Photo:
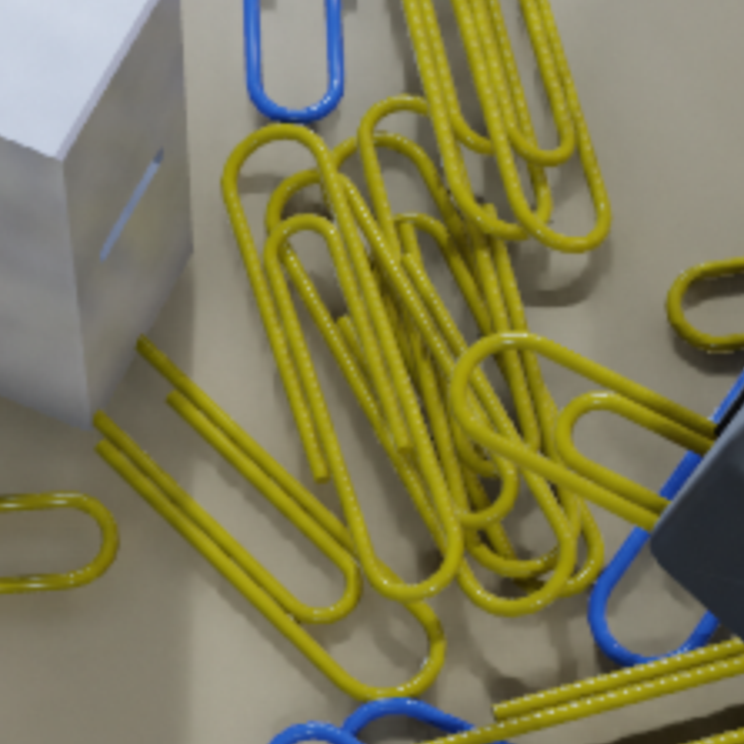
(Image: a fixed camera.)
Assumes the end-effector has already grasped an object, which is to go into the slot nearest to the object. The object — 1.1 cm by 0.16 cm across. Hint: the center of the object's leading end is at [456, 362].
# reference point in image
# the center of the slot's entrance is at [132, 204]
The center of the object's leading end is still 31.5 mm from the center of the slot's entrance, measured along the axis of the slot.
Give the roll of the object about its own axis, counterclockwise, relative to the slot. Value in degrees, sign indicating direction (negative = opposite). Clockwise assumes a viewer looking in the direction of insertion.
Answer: 3

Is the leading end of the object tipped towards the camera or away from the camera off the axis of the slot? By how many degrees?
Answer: away, 3°

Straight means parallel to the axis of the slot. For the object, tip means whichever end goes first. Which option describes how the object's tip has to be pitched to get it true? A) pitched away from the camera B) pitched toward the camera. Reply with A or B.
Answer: B

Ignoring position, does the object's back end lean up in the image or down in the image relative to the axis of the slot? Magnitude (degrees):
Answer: down, 4°

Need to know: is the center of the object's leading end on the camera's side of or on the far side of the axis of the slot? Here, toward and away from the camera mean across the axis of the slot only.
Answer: camera's side

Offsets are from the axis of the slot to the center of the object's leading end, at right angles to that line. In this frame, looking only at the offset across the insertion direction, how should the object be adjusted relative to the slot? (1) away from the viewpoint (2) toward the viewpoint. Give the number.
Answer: 1

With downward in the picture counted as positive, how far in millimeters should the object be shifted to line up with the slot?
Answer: -1.8 mm

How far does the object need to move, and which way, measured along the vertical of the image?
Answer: 1.8 mm toward the top

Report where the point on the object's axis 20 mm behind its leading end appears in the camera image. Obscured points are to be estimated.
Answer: [675, 473]

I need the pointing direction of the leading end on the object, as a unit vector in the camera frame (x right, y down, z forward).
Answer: [-0.88, -0.43, 0.21]

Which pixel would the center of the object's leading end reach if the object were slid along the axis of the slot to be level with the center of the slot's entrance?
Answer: [107, 217]

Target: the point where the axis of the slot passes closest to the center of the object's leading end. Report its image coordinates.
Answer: [474, 346]

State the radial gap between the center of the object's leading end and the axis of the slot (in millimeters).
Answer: 5.8 mm
